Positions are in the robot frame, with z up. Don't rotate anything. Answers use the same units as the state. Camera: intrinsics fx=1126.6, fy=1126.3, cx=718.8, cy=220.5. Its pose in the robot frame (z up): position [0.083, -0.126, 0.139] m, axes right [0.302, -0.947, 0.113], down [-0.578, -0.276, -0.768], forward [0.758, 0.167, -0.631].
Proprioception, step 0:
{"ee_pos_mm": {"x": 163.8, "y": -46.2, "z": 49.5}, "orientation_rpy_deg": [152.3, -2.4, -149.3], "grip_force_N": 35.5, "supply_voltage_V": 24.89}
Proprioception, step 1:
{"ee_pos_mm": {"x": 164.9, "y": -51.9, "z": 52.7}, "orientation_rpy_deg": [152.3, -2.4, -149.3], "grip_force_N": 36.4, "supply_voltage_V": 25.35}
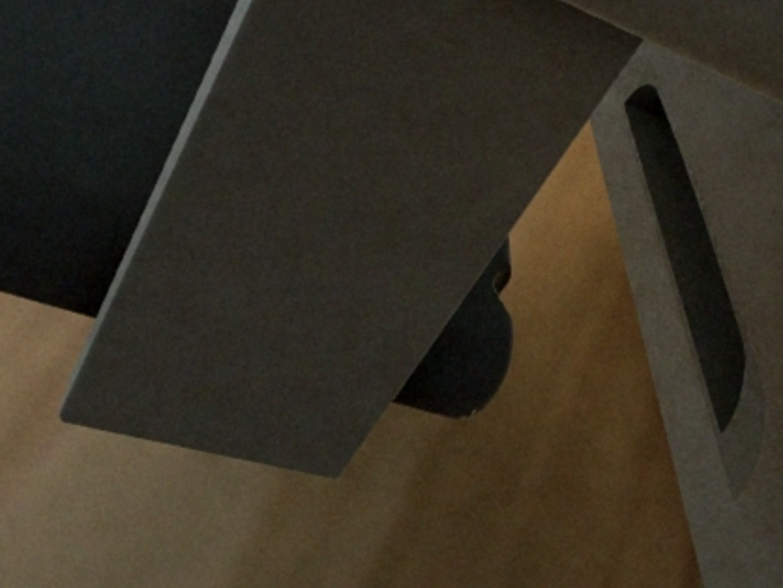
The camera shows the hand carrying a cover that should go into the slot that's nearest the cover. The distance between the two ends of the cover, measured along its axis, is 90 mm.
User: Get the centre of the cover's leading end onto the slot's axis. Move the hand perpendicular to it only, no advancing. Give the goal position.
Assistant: {"x": 167.7, "y": -54.4, "z": 59.7}
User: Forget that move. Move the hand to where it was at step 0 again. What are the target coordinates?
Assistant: {"x": 163.8, "y": -46.2, "z": 49.5}
